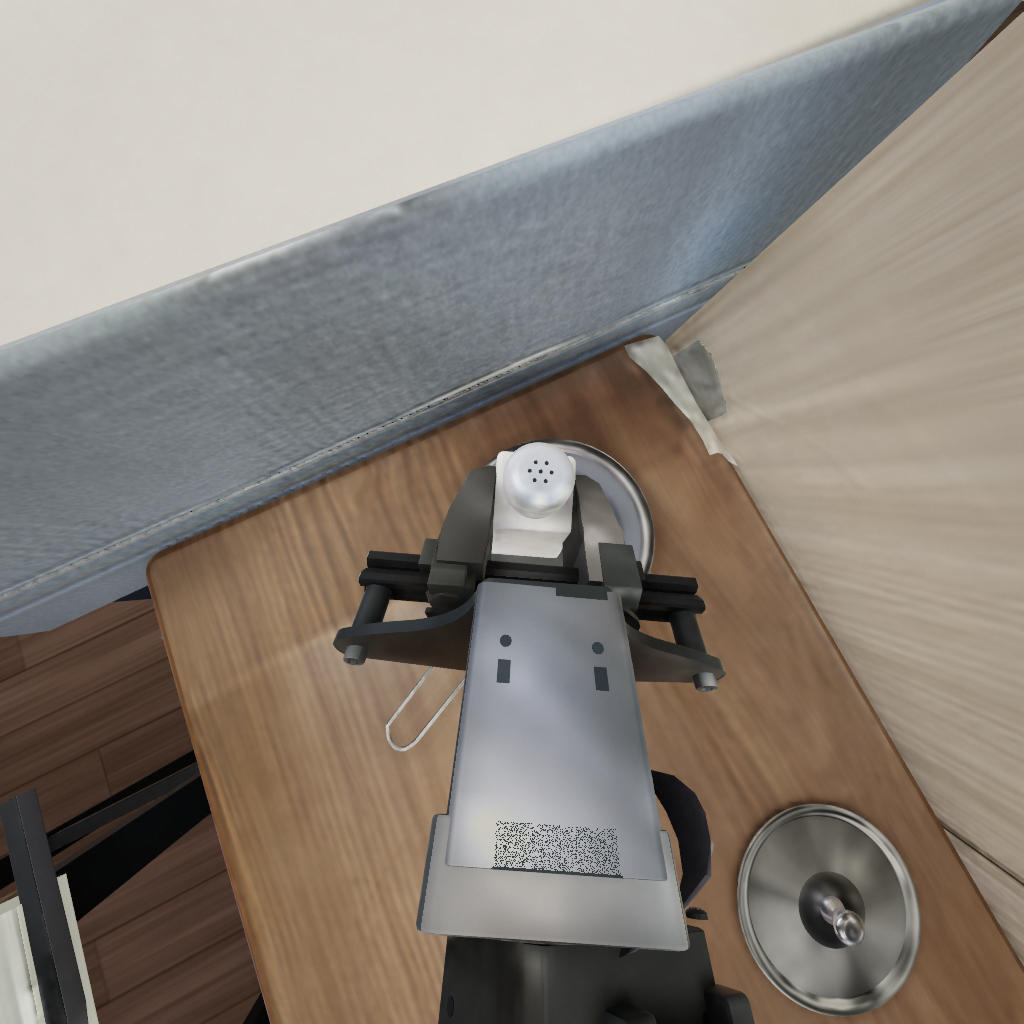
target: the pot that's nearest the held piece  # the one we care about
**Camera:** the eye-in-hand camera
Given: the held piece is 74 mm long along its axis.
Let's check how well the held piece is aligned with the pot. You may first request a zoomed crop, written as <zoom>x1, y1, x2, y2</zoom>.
<zoom>350, 310, 770, 730</zoom>
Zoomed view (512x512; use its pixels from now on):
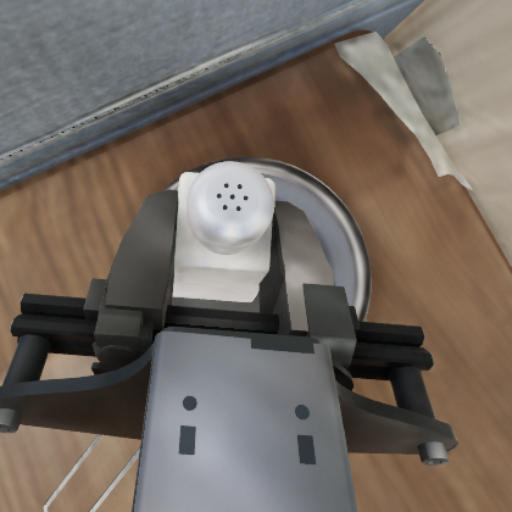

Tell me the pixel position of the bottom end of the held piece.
(213, 258)

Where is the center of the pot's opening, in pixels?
(249, 273)

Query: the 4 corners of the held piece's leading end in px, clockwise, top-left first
(175, 215), (256, 221), (253, 303), (168, 296)

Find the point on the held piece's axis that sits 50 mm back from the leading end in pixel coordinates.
(224, 224)

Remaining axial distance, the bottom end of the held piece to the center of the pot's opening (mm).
Can't tell exactly from nearly end-on: roughly 0 to 20 mm. A look from the side would help.

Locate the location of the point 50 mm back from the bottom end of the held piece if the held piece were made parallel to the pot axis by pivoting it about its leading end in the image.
(220, 235)

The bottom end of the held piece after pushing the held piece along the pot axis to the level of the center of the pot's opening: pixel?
(213, 259)

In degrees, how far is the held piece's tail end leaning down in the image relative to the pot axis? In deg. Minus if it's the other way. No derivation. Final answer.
-4

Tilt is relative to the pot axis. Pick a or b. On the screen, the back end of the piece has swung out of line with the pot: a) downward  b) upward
b

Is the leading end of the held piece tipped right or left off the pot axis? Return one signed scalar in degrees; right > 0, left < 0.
-1

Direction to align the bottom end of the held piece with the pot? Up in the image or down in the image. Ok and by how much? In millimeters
down, 5.8 mm

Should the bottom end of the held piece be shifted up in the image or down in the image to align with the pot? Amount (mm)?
down, 5.8 mm
